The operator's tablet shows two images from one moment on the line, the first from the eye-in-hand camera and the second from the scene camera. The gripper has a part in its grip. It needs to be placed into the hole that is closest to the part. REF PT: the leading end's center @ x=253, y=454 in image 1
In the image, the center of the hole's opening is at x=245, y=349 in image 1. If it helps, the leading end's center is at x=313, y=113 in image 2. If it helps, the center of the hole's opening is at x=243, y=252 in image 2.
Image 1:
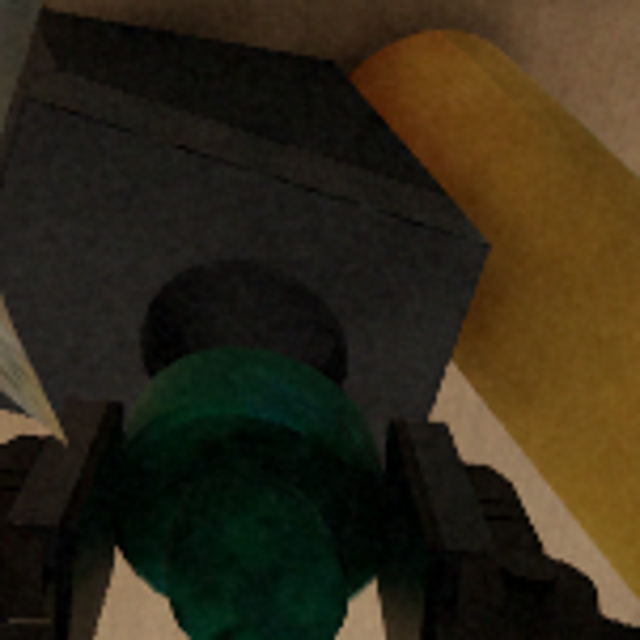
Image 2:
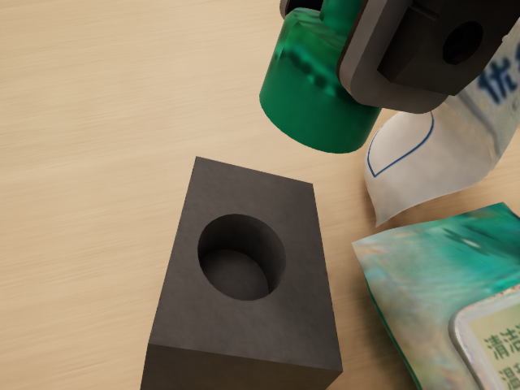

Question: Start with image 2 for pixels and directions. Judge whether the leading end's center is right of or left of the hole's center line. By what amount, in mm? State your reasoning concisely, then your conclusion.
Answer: Leading end at x=313, y=113, hole at x=243, y=252
Gap along the axis ≈ 56.9 mm
Pushed straight in, it lands at x=254, y=253
Its miss has a component of 10.8 px right
Scale that way ≈ 2.83 px/mm
Offset = 10.8 / 2.83 = 3.8 mm
Final answer: 3.8 mm right

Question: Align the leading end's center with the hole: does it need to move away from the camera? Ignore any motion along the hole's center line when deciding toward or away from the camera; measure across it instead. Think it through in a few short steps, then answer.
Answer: Image 2: leading end at x=313, y=113, hole at x=243, y=252
Image 1: leading end at x=253, y=454, hole at x=245, y=349
Let g be the gap along the axis, d the offset away from image 2's camera, and s the offset to the right in image 2
s ≈ 3.8 mm
In image 2 it looks 39.2 mm out along the axis: 0.67 g + 0.74 d - 0.02 s = 39.2
In image 1 it looks 14.0 mm out along the axis: 0.31 g - 0.54 d - 0.78 s = 14.0
Solving: g = 57.1 mm, d = 1.4 mm
Final answer: No
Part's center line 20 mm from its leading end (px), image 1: x=254, y=522
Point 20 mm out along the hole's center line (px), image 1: x=246, y=388
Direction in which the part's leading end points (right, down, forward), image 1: [-0.05, -0.15, 0.99]
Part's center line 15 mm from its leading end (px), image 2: x=337, y=56
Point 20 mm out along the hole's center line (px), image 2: x=258, y=212
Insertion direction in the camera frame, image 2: [-0.28, 0.73, 0.62]
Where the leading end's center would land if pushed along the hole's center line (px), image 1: x=249, y=327
